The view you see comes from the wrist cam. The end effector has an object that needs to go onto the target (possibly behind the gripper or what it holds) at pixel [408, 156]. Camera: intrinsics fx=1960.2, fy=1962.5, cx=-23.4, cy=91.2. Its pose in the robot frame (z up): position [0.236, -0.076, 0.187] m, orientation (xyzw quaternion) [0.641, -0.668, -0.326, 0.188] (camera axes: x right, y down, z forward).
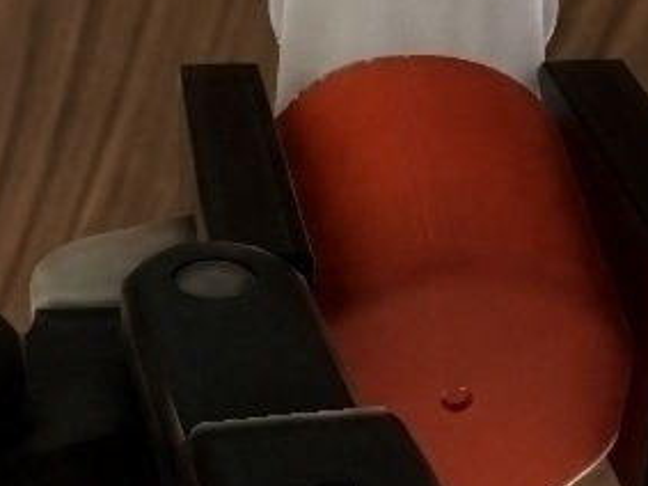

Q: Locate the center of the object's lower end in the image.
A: (405, 187)

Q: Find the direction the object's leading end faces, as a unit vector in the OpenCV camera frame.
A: [0.04, -0.56, 0.83]

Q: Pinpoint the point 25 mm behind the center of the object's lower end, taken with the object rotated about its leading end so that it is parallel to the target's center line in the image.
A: (401, 426)

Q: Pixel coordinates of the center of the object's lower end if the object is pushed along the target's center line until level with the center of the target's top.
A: (406, 154)

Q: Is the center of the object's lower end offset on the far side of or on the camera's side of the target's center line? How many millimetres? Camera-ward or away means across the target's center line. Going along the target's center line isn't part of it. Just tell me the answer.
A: Camera's side, 0.3 mm

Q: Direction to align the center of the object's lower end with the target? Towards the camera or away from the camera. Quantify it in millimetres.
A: Away, 0.3 mm

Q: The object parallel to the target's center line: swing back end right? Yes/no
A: No

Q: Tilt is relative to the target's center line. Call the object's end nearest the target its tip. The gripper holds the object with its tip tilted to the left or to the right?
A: The tip is tilted to the left.

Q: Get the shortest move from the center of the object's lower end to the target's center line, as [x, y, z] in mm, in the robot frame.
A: [-0.3, -0.2, 0.0]

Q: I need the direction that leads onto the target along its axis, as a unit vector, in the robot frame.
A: [0.00, 0.00, -1.00]

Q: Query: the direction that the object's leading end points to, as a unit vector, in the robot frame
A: [-0.15, 0.15, -0.98]

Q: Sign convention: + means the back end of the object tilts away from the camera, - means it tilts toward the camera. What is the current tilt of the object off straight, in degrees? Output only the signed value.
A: -8

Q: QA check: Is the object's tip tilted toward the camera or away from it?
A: The tip is tilted 8° away from the camera.

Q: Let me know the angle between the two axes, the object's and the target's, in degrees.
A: 12 degrees
